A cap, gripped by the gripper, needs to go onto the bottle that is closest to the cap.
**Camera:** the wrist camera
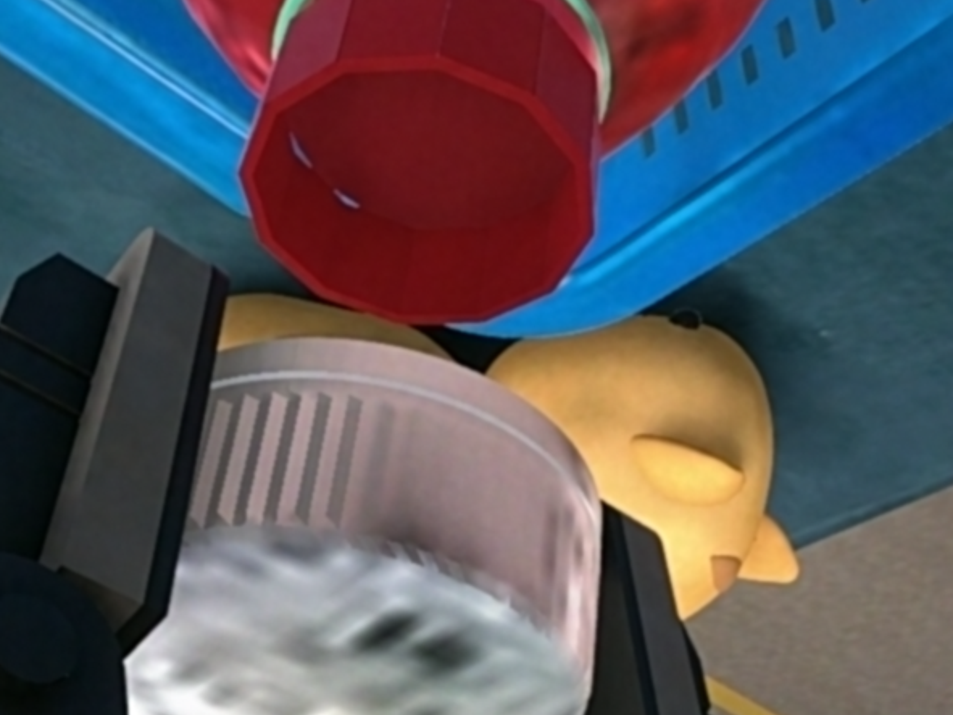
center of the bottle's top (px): (416, 204)
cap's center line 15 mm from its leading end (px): (326, 668)
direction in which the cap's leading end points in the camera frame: [0.11, -0.77, 0.63]
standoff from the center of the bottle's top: 33 mm
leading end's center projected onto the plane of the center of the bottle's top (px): (408, 228)
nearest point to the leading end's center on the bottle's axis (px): (363, 485)
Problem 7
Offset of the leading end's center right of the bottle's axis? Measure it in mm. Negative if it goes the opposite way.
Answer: 0
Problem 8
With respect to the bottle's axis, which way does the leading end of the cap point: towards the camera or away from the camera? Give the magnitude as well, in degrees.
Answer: away, 2 degrees
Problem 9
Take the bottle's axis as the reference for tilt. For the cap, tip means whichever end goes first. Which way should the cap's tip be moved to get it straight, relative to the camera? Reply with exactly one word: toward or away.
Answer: toward
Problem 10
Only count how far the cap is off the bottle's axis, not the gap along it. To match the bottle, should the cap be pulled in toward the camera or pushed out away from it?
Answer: Pulled in
